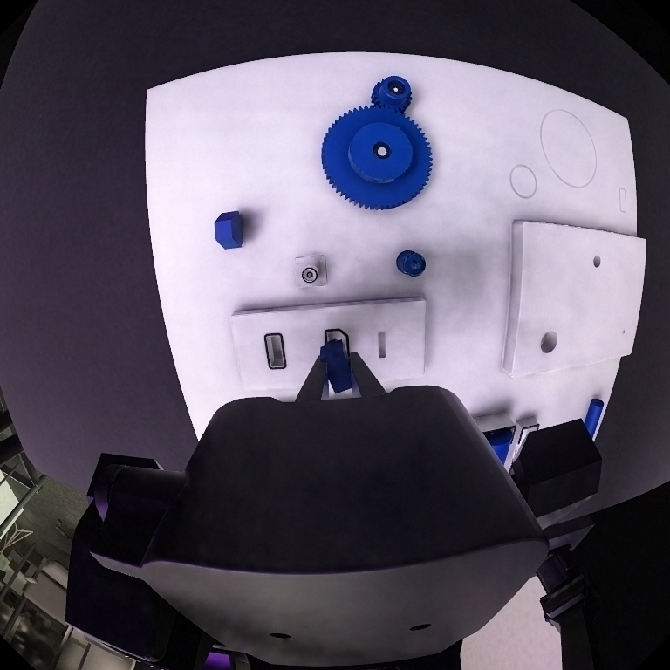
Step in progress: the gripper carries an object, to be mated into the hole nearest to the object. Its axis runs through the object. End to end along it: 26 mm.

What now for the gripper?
Shift the object 0.9 mm to the near side. Then slide it straight in.
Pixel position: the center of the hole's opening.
(337, 346)
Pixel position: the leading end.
(337, 352)
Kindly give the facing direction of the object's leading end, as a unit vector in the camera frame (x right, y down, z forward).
[-0.02, -0.34, 0.94]
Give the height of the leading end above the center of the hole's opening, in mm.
6.8 mm
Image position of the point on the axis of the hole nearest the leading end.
(337, 351)
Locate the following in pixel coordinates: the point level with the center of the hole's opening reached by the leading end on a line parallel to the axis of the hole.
(336, 348)
